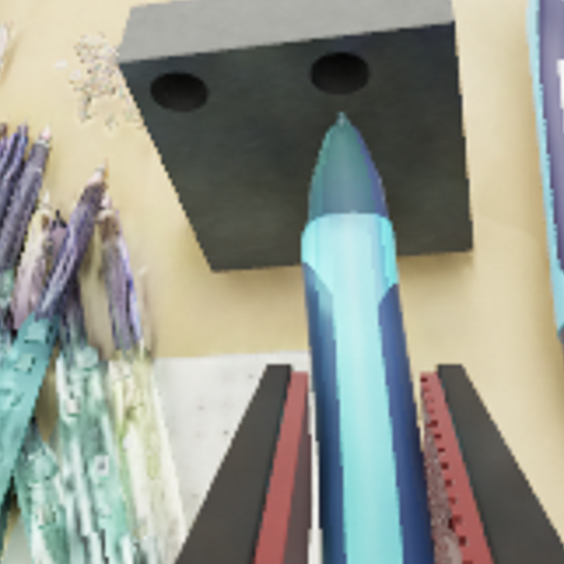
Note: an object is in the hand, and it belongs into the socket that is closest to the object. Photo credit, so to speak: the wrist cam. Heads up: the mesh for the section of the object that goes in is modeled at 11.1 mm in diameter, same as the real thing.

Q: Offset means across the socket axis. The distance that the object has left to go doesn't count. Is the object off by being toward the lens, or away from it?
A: Away from the lens, 10 mm.
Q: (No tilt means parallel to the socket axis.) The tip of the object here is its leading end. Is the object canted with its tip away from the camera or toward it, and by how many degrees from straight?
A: Tip toward the camera, 4°
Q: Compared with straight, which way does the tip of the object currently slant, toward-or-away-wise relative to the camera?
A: Toward the camera
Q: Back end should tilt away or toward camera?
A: toward
